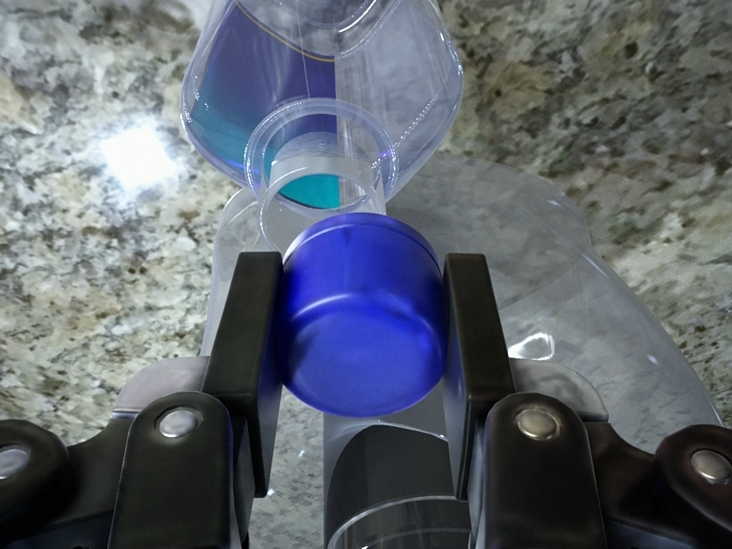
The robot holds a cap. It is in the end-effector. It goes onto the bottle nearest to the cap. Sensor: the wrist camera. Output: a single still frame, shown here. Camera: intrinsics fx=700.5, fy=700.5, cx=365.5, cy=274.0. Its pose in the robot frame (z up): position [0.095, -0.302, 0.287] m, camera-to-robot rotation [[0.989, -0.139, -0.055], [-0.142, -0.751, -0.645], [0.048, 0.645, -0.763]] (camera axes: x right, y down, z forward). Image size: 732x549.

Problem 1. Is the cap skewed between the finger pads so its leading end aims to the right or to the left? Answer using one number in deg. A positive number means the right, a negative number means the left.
0
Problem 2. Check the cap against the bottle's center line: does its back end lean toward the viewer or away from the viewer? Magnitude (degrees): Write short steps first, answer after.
If it were straight, the cap would be seen about 41° from end-on
It's seen about 37° from end-on
Its back end leans 41 - 37 = 4° toward the viewer, so its leading end points away from the viewer
=> Toward, 4°
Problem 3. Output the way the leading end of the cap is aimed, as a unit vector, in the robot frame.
[0.04, -0.08, -1.00]
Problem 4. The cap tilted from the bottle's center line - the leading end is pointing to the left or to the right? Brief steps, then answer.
Leading end at x=360, y=280
20 mm back along its center line: x=359, y=351
If it were straight, that would be at x=366, y=357
The difference has a component of 6.0 px to the left
At about 5.93 px/mm, that's 6.0 / 5.93 = 1.0 mm
Its back end leans asin(1.0 / 20) = 3° that way, so its leading end points to the right
=> Right
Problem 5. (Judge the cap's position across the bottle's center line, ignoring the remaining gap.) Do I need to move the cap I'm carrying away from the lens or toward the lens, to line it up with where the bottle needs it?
I need to move it toward the lens.
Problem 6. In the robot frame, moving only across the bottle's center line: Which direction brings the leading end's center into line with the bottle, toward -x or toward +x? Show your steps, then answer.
Move to the right ≈ -7.1 mm, along [0.99, -0.14, 0.00]
Move away from the viewer ≈ -7.2 mm, along [-0.14, -0.99, 0.00]
x: -7.1 × 0.99 + -7.2 × -0.14 = -6.0 mm
=> -x
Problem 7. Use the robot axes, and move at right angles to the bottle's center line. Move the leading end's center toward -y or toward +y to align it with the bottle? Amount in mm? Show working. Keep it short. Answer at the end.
Move to the right ≈ -7.1 mm, along [0.99, -0.14, 0.00]
Move away from the viewer ≈ -7.2 mm, along [-0.14, -0.99, 0.00]
y: -7.1 × -0.14 + -7.2 × -0.99 = 8.1 mm
=> +y, 8.1 mm
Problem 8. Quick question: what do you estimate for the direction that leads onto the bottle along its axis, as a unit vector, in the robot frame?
[0.00, 0.00, -1.00]
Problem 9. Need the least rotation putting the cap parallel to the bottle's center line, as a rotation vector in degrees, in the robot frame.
[5, 2, 0]
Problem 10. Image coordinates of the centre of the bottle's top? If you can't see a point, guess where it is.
x=322, y=221
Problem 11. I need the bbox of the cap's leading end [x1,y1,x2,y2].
[280, 211, 441, 340]
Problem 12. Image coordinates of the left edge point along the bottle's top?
x=256, y=223
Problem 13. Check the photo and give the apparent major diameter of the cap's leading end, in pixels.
161 px
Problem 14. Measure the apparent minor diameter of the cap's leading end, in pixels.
129 px
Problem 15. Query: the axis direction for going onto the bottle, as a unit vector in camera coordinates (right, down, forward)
[-0.05, -0.65, 0.76]
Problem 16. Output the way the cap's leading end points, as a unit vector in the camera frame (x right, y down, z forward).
[0.00, -0.59, 0.81]
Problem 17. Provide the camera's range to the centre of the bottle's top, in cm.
13.7 cm
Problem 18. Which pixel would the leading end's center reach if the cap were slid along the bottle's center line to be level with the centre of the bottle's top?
x=358, y=249
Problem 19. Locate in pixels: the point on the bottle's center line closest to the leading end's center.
x=322, y=251
